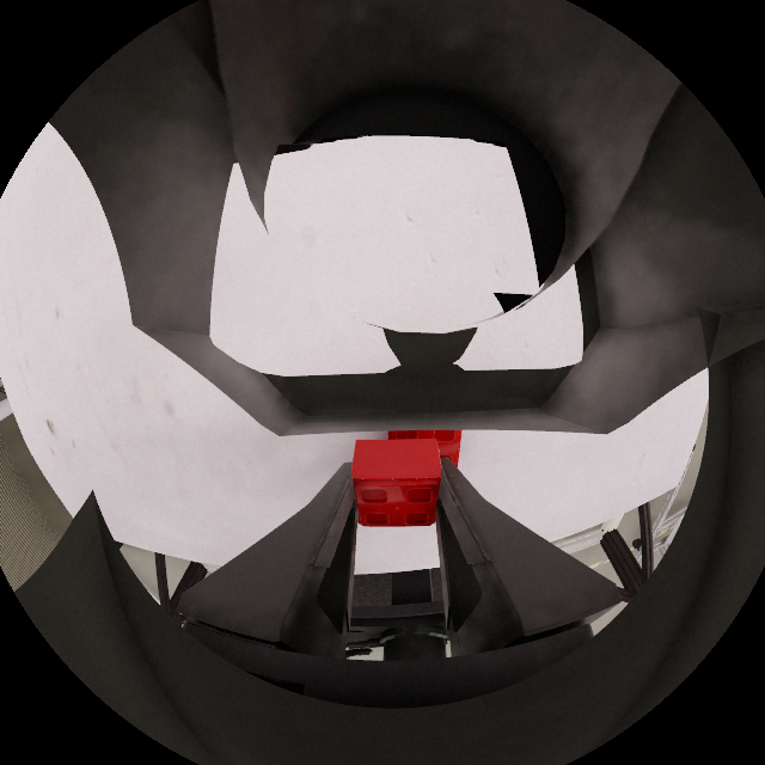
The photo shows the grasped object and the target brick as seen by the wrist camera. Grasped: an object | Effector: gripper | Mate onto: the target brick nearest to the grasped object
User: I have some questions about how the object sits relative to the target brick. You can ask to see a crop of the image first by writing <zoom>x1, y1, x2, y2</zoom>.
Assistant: <zoom>230, 360, 470, 600</zoom>
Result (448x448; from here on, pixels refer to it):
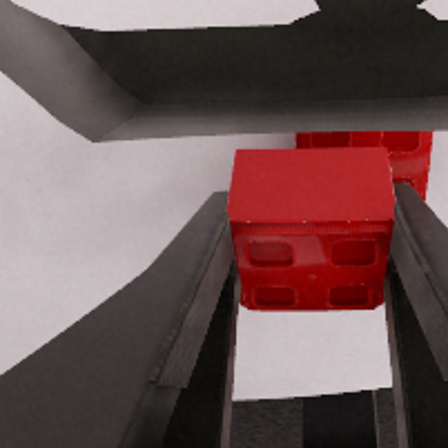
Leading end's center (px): [311, 198]
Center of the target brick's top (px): [364, 167]
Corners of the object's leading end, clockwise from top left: [234, 148], [387, 146], [376, 238], [247, 240]
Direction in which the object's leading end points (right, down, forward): [0.03, -0.53, 0.84]
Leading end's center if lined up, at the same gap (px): [367, 180]
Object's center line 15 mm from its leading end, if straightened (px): [311, 244]
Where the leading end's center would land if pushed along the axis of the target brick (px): [311, 184]

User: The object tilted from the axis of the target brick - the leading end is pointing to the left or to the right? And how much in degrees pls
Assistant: Right, 1°

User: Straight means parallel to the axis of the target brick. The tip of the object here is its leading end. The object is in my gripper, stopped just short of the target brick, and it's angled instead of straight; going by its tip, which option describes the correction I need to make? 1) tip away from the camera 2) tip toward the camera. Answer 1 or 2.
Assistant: 1

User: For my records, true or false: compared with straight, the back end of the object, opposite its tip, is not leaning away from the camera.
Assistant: False

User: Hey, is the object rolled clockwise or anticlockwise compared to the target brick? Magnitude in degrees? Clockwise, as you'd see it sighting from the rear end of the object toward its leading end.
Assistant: 0°

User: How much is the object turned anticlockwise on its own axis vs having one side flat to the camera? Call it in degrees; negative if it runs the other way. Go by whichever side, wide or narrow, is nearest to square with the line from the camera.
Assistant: 0

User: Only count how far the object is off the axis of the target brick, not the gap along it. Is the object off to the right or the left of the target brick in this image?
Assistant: The left

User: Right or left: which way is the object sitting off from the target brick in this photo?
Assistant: left

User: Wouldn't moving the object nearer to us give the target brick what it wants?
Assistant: Yes

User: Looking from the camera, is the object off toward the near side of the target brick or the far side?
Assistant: Far side
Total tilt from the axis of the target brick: 10°
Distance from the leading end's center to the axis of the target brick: 12.9 mm
